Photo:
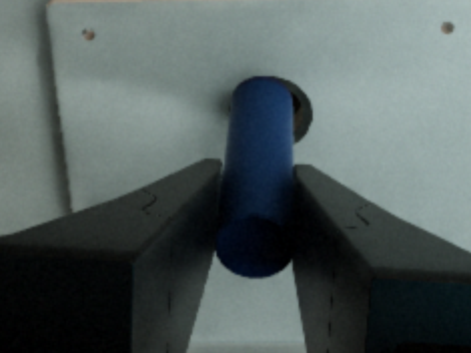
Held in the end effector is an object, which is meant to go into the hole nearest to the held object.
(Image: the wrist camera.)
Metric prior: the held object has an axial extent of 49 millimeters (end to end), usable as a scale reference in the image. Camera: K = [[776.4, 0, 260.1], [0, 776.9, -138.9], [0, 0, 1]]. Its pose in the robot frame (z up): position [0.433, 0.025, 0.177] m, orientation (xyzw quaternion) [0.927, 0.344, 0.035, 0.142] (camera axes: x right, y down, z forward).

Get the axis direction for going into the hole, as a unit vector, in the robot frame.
[0.00, 0.00, -1.00]
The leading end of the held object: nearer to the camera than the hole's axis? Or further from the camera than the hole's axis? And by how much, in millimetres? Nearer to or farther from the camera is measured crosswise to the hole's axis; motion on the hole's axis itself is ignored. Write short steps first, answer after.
Leading end at (261, 101), hole at (270, 113)
Gap along the axis ≈ 0.2 mm
Pushed straight in, it lands at (261, 101)
Its miss has a component of 11.8 px nearer to the camera
Scale that way ≈ 3.34 px/mm
Offset = 11.8 / 3.34 = 3.5 mm
So: nearer, 3.5 mm
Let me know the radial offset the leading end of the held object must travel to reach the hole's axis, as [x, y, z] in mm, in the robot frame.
[4.0, -1.3, 0.0]
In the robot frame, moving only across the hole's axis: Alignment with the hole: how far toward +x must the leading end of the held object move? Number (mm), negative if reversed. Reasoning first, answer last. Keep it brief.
Move to the right ≈ 2.4 mm, along [0.78, 0.62, 0.00]
Move further from the camera ≈ 3.5 mm, along [0.62, -0.78, 0.00]
x: 2.4 × 0.78 + 3.5 × 0.62 = 4.0 mm
So: +4.0
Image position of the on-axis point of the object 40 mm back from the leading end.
(255, 214)
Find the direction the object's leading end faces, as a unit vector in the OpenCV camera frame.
[0.03, -0.29, 0.96]
